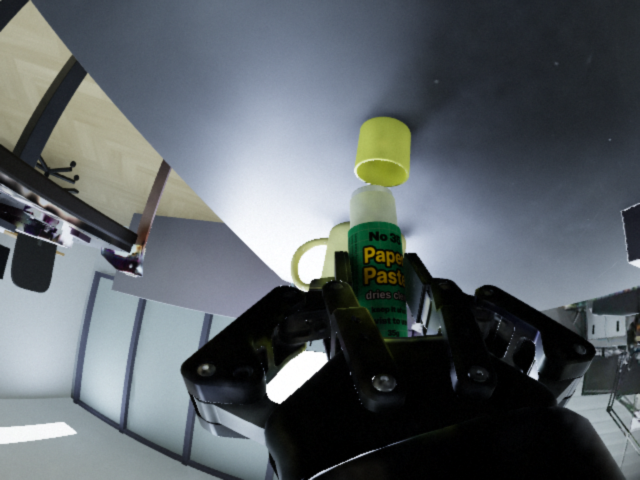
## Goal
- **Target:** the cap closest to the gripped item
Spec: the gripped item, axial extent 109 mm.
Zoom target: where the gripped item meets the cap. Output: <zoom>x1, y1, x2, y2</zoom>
<zoom>210, 140, 470, 400</zoom>
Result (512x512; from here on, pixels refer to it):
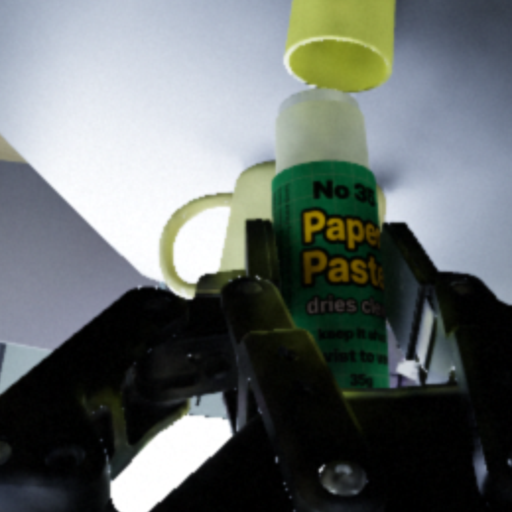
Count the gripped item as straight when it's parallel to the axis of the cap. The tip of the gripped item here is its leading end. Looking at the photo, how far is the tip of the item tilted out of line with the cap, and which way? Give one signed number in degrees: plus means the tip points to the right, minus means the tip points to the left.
-9°
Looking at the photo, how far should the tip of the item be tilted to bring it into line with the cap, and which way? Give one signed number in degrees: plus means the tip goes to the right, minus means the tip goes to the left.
9°
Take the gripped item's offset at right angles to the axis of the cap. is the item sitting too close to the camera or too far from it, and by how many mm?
too far from the camera, 18.5 mm
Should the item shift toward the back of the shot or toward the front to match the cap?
Toward the front
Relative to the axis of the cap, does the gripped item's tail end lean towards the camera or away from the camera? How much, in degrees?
Towards, 5°
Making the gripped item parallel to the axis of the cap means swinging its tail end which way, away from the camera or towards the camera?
Away
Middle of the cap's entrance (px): (337, 66)
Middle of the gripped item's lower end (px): (318, 109)
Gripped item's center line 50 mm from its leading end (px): (327, 269)
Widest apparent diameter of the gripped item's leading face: 82 px
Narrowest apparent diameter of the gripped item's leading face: 42 px
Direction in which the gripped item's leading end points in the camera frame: [0.02, -0.92, 0.40]
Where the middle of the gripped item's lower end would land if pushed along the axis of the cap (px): (320, 95)
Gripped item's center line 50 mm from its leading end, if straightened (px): (297, 272)
